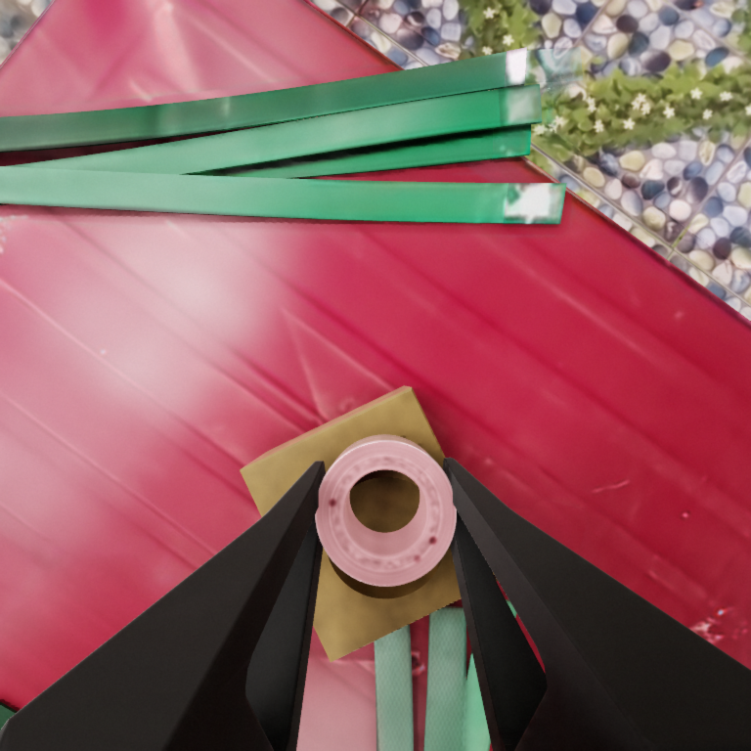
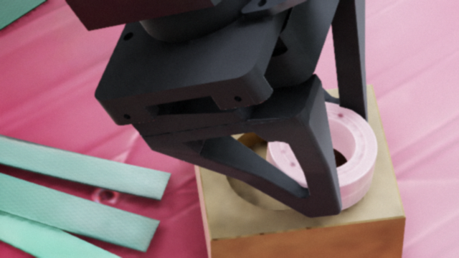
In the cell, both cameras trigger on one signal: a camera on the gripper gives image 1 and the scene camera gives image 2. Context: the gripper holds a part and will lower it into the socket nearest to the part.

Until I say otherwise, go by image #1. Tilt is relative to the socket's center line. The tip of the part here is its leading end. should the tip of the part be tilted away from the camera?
no
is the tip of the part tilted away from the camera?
yes
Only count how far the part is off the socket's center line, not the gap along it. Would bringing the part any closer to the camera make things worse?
Yes
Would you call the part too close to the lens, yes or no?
Yes
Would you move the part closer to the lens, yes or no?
No
